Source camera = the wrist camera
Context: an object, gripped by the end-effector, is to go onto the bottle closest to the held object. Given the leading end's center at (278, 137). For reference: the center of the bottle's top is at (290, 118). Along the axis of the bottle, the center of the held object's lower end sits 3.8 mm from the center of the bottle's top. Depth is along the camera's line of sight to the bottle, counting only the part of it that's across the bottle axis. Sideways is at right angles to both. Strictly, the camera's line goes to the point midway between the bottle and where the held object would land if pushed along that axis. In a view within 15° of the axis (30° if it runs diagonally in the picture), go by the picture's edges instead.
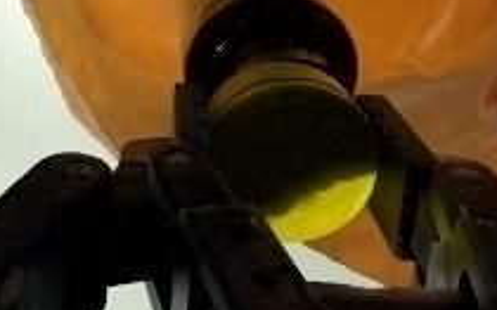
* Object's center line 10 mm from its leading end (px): (286, 158)
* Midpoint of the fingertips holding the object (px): (273, 124)
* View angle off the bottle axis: 32°
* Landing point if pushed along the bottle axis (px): (275, 129)
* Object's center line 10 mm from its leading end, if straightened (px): (287, 160)

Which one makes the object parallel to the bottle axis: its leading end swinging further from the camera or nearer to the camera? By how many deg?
Nearer, 3°

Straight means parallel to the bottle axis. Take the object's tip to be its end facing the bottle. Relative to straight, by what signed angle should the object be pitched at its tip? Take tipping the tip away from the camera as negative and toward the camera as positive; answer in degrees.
+3°

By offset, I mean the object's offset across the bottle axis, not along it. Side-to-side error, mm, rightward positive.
-4.4 mm

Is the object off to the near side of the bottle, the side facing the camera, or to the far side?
far

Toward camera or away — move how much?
1.5 mm toward the camera.
